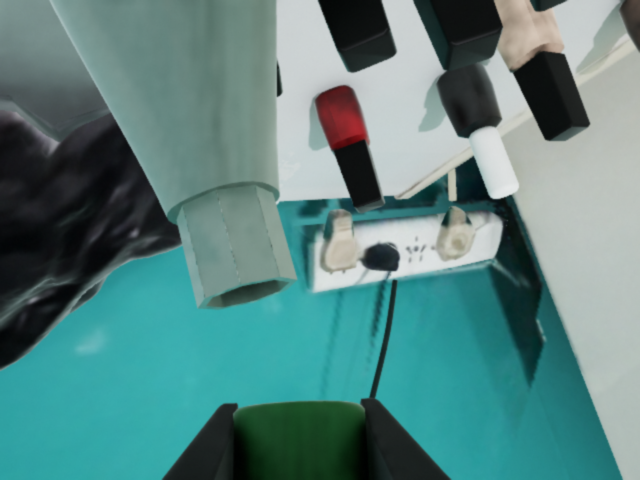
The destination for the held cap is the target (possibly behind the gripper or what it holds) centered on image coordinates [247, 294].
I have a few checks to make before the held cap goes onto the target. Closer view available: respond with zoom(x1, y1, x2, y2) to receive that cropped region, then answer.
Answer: zoom(110, 160, 430, 480)
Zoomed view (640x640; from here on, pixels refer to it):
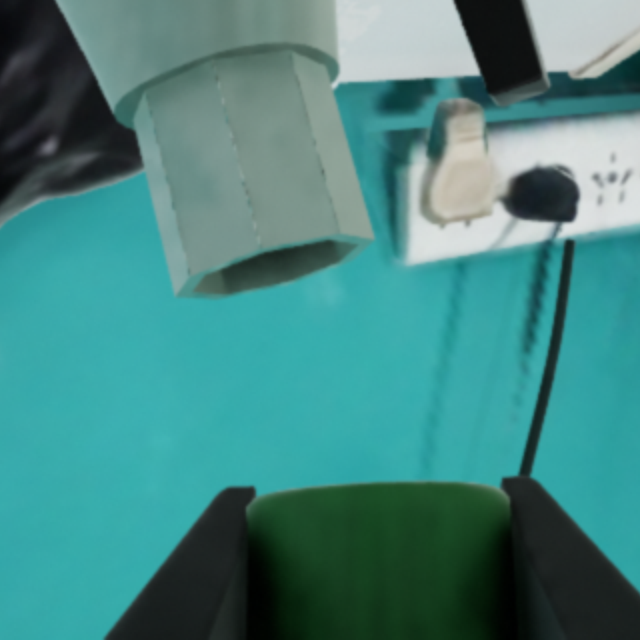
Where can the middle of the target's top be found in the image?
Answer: (275, 268)
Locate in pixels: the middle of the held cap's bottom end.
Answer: (377, 492)
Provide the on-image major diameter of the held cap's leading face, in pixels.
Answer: 265 px
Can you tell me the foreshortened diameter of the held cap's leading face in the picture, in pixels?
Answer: 24 px
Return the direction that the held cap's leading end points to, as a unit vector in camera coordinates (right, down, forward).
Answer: [-0.04, -0.94, 0.34]
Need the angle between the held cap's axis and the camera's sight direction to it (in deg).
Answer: 85°
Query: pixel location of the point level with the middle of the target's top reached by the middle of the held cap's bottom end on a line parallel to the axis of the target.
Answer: (316, 264)
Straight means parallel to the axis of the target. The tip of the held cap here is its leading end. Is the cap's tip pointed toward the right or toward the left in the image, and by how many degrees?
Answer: Toward the right, 14°
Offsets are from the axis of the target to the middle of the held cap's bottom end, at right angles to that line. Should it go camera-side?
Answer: Yes.
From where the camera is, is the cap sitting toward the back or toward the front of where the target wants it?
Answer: back
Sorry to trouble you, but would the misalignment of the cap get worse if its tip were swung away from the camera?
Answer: Yes
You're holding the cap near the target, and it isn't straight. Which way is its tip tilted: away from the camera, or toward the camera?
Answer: away
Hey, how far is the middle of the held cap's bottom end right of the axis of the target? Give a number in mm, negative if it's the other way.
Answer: 3.6
